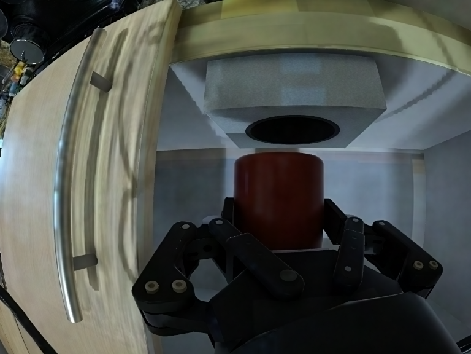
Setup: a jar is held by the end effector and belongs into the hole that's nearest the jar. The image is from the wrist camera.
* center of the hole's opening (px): [292, 133]
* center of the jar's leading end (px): [278, 159]
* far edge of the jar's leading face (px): [280, 166]
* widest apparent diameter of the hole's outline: 84 px
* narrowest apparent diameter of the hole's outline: 27 px
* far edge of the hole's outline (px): [291, 143]
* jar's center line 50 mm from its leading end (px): [278, 222]
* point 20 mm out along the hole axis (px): [293, 155]
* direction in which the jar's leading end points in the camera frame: [0.02, -1.00, 0.09]
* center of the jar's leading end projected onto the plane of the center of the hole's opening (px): [278, 130]

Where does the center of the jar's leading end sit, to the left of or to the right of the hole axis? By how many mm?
left, 12.0 mm

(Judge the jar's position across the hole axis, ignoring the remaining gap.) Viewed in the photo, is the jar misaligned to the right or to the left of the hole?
Left

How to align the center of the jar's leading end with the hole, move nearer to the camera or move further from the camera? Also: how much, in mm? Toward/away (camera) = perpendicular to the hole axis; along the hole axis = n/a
Can't tell exactly from this view: somewhere between 2.0 mm nearer and 11.0 mm further. I'd look again from closer, or from another side.
